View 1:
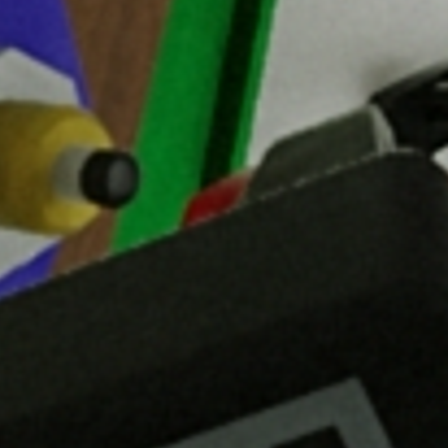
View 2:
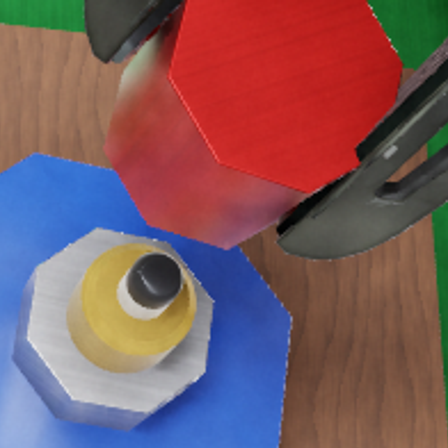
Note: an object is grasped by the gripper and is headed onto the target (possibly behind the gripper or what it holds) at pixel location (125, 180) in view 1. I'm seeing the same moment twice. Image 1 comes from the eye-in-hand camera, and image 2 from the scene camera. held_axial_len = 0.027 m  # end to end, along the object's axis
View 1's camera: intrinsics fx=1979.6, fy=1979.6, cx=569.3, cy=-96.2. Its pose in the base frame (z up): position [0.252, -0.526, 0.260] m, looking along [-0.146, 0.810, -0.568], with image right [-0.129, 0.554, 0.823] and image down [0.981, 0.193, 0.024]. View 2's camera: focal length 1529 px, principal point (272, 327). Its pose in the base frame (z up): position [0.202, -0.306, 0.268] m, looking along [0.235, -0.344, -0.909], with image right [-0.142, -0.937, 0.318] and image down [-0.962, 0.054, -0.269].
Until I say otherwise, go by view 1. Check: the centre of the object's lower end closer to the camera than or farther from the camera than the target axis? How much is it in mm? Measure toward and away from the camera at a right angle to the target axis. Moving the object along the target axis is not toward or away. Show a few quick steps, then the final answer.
View 1: leading end at (243, 284), target at (125, 180)
View 2: leading end at (209, 143), target at (159, 274)
Let g be the gap along the axis, d the offset away from view 1's camera, and s the offset downward in view 1
s ≈ 9.3 mm
In view 1 it looks 14.4 mm out along the axis: 0.69 g + 0.72 d - 0.02 s = 14.4
In view 2 it looks 15.7 mm out along the axis: 0.39 g - 0.61 d + 0.69 s = 15.7
Solving: g = 22.2 mm, d = -1.0 mm
=> closer, 1.0 mm

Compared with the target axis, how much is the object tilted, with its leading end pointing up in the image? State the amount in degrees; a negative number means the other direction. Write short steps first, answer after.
Leading end at (243, 284)
10 mm back along its center line: (312, 286)
If it were straight, that would be at (311, 297)
The difference has a component of 10.4 px up in the image
At about 9.61 px/mm, that's 10.4 / 9.61 = 1.1 mm
Its back end leans asin(1.1 / 10) = 6° that way, so its leading end points down in the image
=> -6
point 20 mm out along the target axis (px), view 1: (250, 198)
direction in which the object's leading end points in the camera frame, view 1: [-0.83, 0.08, 0.55]
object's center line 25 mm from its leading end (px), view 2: (282, 76)
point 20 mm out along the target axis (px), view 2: (202, 223)
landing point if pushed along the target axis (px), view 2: (161, 207)
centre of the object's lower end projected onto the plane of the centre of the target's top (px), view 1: (103, 259)
